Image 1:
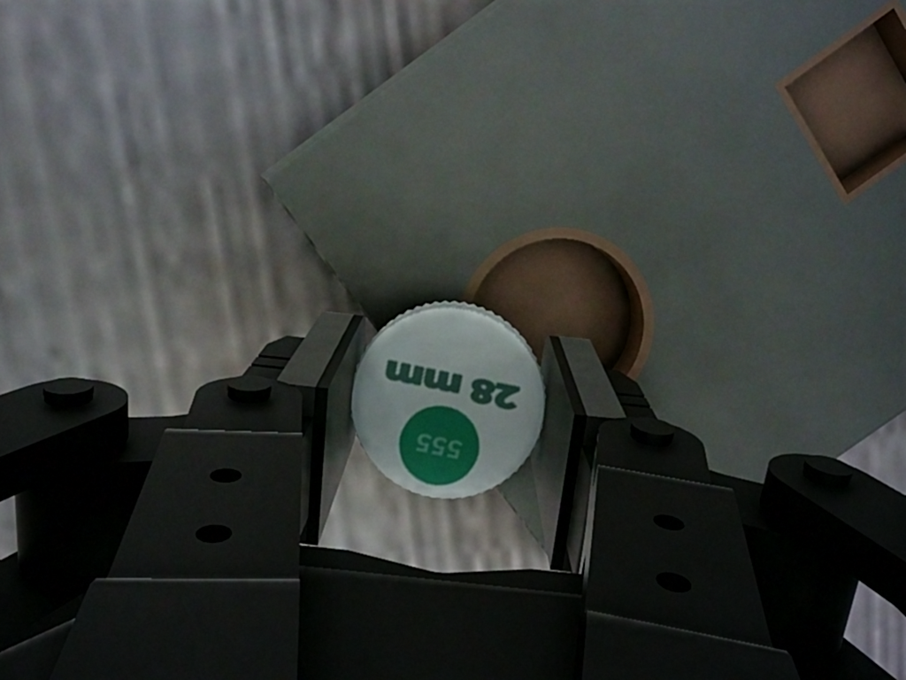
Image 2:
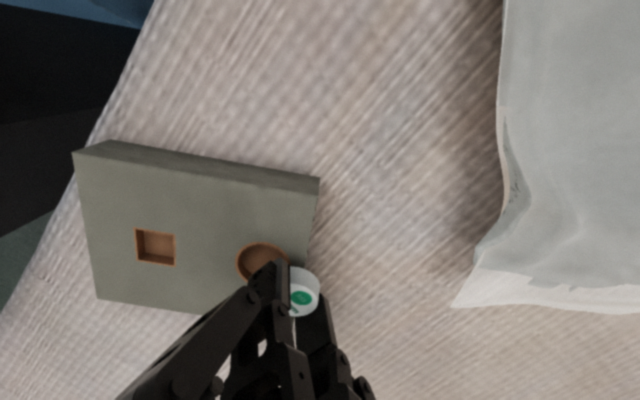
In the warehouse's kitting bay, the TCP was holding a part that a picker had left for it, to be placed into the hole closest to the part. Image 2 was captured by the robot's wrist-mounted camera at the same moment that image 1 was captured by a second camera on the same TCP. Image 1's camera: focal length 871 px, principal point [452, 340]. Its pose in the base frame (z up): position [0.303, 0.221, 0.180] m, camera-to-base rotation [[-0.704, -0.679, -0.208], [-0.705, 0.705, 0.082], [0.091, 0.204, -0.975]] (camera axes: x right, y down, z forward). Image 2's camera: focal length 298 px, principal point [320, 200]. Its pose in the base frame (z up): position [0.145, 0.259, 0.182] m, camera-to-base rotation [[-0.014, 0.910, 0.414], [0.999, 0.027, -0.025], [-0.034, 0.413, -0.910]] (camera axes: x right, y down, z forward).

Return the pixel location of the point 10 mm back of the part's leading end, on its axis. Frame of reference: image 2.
[291, 297]

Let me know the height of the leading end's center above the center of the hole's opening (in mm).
7

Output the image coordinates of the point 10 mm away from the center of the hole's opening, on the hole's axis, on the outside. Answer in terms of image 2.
[259, 276]

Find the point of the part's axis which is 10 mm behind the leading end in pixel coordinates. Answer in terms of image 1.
[448, 398]

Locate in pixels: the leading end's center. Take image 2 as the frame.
[294, 283]

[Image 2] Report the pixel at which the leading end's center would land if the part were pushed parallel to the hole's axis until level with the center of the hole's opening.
[296, 276]

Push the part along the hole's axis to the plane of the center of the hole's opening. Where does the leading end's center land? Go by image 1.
[445, 382]

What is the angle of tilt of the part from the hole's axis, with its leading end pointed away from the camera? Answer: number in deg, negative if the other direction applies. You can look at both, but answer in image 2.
-11

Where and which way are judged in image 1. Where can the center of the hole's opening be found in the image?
[556, 328]

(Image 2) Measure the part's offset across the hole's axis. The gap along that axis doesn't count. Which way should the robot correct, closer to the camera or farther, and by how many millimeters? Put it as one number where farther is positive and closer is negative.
-2 mm

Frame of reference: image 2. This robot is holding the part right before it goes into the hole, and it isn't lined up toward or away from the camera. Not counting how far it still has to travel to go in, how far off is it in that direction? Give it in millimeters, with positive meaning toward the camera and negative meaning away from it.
-2 mm

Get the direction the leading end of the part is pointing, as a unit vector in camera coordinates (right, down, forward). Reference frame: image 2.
[0.10, -0.57, 0.82]

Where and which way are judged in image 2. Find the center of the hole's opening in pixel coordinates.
[262, 265]

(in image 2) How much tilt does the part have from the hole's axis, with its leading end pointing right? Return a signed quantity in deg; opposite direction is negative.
+1

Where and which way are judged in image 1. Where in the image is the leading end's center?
[448, 392]

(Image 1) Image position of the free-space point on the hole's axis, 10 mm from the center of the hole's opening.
[568, 339]
